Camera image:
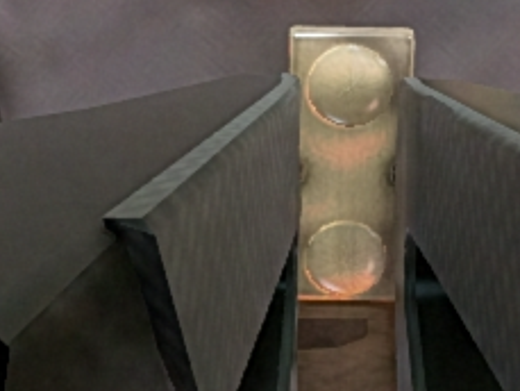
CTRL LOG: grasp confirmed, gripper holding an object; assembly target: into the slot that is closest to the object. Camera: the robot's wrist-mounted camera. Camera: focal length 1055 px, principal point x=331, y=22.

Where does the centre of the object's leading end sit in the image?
x=344, y=299
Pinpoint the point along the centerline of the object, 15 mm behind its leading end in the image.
x=349, y=133
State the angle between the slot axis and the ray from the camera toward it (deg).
52
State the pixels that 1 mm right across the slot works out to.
12.4
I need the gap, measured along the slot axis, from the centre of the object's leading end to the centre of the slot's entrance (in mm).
0.9
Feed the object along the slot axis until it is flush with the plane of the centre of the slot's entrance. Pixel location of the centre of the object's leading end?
x=344, y=307
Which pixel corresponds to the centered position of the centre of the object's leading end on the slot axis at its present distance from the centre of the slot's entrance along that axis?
x=298, y=324
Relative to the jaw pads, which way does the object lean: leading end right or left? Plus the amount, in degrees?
0°
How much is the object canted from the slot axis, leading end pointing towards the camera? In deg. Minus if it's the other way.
4
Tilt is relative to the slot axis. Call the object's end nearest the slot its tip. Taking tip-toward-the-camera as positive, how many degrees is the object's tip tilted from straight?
4 degrees
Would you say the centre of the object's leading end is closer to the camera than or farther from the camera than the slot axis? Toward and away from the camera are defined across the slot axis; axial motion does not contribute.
farther
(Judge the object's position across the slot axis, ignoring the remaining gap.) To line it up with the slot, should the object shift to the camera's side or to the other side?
the camera's side
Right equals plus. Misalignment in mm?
3.8 mm
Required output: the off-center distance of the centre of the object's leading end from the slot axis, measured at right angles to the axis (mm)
5.1
